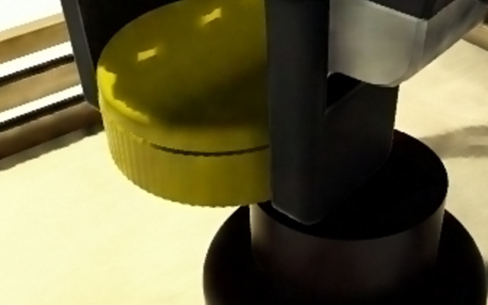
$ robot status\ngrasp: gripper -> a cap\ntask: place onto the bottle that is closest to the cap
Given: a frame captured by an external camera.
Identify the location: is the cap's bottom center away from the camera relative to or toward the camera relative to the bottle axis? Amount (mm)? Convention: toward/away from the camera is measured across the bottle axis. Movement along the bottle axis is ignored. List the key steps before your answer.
Bottom at (227, 127), bottle at (346, 174)
Gap along the axis ≈ 4.7 mm
Pushed straight on, it lands at (228, 150)
Its miss has a component of 27.6 px away from the camera
Scale that way ≈ 3.5 px/mm
Offset = 27.6 / 3.5 = 7.9 mm
So: away, 7.9 mm

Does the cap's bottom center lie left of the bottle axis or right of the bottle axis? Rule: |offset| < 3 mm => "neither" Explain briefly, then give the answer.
Bottom at (227, 127), bottle at (346, 174)
Gap along the axis ≈ 4.7 mm
Pushed straight on, it lands at (228, 150)
Its miss has a component of 116.9 px left
Scale that way ≈ 5.99 px/mm
Offset = 116.9 / 5.99 = 19.5 mm
So: left

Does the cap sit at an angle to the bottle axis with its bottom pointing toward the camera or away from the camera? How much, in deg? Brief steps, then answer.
Bottom at (227, 127)
10 mm back along its center line: (222, 76)
If it were straight, that would be at (222, 74)
The difference has a component of 2.2 px toward the camera
At about 3.15 px/mm, that's 2.2 / 3.15 = 0.7 mm
Its upper end leans asin(0.7 / 10) = 4° that way, so its bottom points away from the camera
So: away, 4°

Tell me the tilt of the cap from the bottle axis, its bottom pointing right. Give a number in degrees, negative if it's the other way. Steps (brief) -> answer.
Bottom at (227, 127)
10 mm back along its center line: (222, 76)
If it were straight, that would be at (222, 74)
The difference has a component of 0.1 px right
At about 6.26 px/mm, that's 0.1 / 6.26 = 0.0 mm
Its upper end leans asin(0.0 / 10) = 0° that way
So: 0

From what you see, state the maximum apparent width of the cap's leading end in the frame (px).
239 px

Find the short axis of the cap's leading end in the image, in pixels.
145 px

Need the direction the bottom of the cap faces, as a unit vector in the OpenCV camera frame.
[0.07, 0.70, 0.71]
